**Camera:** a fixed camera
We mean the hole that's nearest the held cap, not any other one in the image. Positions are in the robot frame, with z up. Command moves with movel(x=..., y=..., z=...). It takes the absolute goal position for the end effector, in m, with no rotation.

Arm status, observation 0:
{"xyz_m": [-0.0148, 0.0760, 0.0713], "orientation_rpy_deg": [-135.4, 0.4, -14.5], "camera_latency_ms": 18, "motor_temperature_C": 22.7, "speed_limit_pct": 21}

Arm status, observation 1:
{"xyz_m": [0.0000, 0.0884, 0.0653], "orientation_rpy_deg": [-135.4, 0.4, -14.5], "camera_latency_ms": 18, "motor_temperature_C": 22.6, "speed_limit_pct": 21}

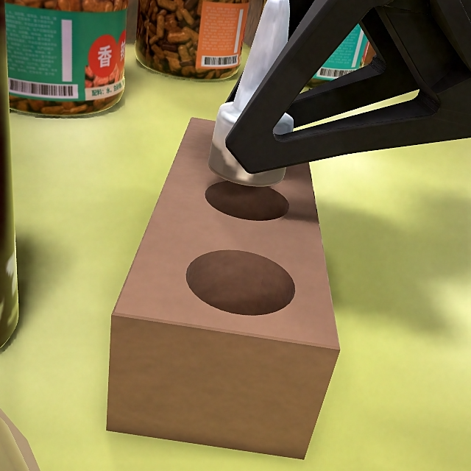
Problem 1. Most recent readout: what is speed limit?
21%
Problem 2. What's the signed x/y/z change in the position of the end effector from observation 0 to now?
[0.0148, 0.0124, -0.0060]
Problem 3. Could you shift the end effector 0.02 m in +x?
movel(x=0.0200, y=0.0884, z=0.0653)
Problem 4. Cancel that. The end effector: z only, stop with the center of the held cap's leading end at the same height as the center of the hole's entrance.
movel(x=0.0000, y=0.0884, z=0.0536)
